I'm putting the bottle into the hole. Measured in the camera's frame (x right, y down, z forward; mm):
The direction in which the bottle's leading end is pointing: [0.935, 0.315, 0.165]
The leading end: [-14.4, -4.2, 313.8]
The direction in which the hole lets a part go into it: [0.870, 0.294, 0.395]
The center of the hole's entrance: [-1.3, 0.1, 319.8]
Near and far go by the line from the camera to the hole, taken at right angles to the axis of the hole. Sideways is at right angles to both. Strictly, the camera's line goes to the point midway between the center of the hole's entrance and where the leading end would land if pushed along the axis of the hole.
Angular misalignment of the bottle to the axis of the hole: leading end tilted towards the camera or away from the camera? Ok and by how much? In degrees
14 degrees towards
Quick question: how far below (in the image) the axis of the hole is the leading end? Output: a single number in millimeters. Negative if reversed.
0
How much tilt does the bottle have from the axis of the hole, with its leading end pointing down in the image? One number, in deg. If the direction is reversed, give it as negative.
0
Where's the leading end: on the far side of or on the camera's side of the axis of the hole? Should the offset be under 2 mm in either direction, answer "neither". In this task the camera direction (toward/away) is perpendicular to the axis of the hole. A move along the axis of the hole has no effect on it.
neither
